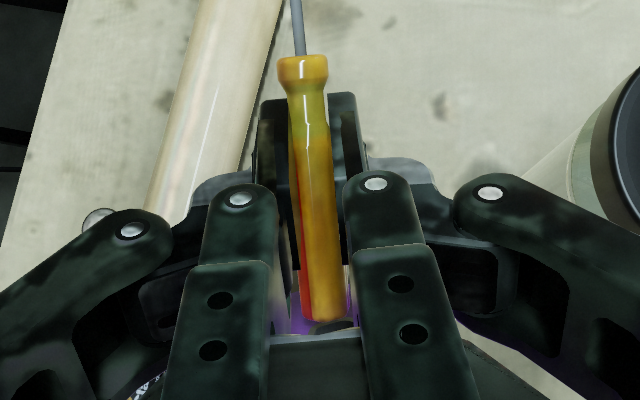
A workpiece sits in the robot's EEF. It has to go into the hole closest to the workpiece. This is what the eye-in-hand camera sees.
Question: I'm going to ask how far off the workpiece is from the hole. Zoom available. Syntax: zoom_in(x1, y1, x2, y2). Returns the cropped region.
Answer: zoom_in(220, 130, 480, 390)
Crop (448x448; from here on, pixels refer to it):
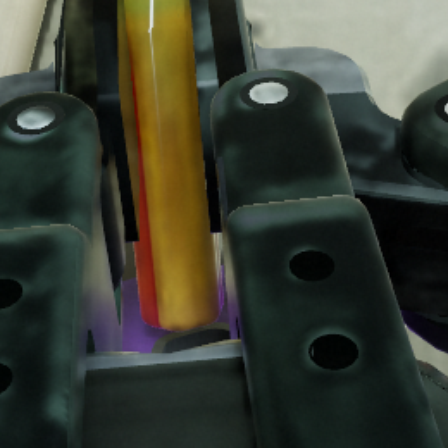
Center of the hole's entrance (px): [209, 355]
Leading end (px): [183, 318]
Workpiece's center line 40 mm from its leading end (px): [155, 32]
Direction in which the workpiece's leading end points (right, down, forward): [0.09, 0.97, 0.22]
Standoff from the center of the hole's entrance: 3.5 mm
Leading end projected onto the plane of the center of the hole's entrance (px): [185, 340]
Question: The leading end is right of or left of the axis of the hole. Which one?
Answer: Left
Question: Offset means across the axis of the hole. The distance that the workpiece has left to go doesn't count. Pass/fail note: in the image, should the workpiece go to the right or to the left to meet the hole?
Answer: To the right
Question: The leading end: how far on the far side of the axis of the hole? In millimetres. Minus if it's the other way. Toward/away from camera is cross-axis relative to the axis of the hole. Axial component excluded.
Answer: 4.5
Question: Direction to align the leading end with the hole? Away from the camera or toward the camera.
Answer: Toward
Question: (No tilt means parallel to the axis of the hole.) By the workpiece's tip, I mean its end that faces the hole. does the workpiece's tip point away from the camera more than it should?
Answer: no
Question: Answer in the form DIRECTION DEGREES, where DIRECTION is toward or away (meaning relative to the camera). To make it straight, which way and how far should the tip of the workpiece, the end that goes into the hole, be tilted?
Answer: away 7
